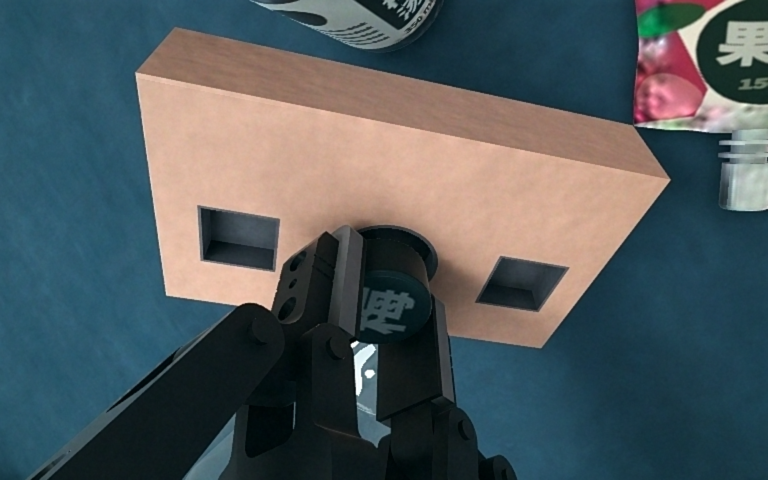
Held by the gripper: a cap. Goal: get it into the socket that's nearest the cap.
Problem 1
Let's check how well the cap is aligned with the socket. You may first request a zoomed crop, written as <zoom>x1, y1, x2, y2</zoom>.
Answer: <zoom>260, 150, 450, 340</zoom>
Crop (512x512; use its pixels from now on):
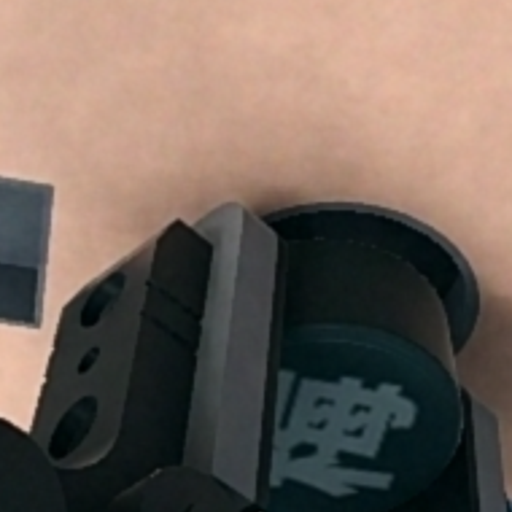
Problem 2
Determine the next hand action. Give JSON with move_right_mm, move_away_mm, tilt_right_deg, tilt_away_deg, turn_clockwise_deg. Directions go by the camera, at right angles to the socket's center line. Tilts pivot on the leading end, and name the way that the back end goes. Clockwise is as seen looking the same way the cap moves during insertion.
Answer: {"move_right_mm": 2.3, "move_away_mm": 0.2, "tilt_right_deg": -3, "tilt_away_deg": 5, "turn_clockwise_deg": 0}
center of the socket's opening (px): (337, 307)
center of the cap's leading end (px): (317, 340)
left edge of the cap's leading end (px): (185, 343)
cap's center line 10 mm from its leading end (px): (321, 403)
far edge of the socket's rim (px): (335, 392)
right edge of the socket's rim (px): (468, 310)
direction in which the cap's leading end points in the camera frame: [-0.05, -0.61, 0.79]
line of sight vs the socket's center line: 46 degrees
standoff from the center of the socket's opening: 5.4 mm
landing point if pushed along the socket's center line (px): (318, 306)
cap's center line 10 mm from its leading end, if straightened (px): (315, 409)
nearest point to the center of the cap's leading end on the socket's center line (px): (337, 341)
